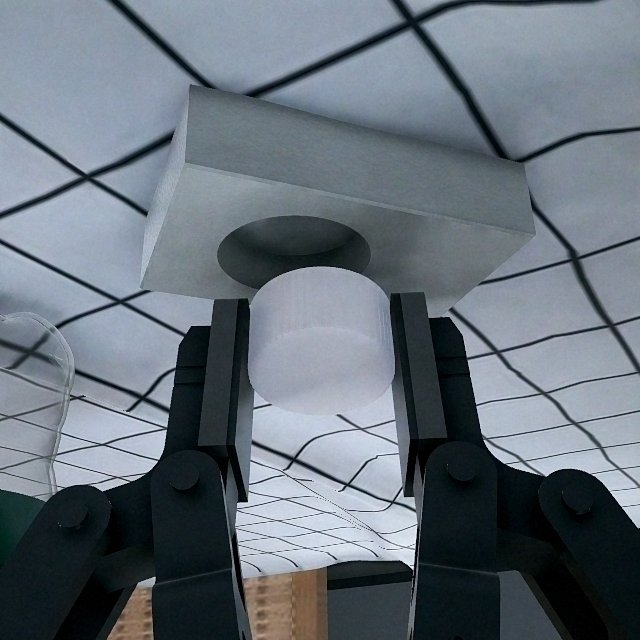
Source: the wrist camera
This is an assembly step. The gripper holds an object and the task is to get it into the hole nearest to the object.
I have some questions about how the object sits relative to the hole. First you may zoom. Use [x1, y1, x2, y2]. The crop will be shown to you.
[140, 120, 500, 480]
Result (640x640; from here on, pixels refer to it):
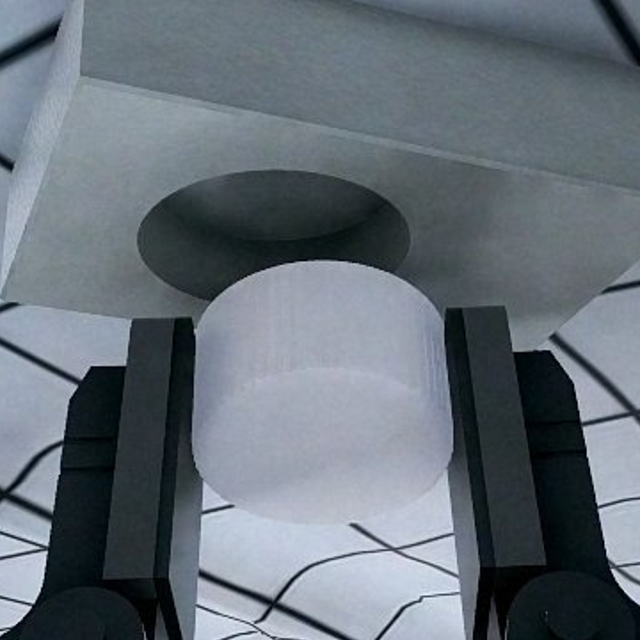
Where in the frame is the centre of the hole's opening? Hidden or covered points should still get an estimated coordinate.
[274, 245]
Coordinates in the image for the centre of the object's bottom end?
[320, 347]
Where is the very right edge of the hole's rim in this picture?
[410, 243]
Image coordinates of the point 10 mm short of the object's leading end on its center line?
[321, 410]
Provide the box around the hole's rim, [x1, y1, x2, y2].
[137, 170, 410, 309]
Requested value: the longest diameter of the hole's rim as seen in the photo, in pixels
273 px
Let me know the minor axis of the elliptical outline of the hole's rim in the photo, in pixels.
138 px
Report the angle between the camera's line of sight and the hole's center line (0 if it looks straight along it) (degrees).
60 degrees
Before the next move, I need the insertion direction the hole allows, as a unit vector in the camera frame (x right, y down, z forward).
[-0.02, -0.90, 0.44]
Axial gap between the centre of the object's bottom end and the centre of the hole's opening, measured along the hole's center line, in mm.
7.3 mm
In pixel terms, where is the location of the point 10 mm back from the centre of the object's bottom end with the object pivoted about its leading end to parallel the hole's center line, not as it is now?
[322, 421]
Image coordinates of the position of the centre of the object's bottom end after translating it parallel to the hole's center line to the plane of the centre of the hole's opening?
[319, 295]
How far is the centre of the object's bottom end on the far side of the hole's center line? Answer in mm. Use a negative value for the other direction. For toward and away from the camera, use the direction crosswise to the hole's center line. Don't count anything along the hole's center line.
12.7
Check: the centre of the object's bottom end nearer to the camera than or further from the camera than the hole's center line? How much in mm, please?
further, 12.7 mm
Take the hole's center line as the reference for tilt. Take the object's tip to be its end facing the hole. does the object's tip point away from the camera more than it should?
yes
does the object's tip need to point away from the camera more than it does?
no
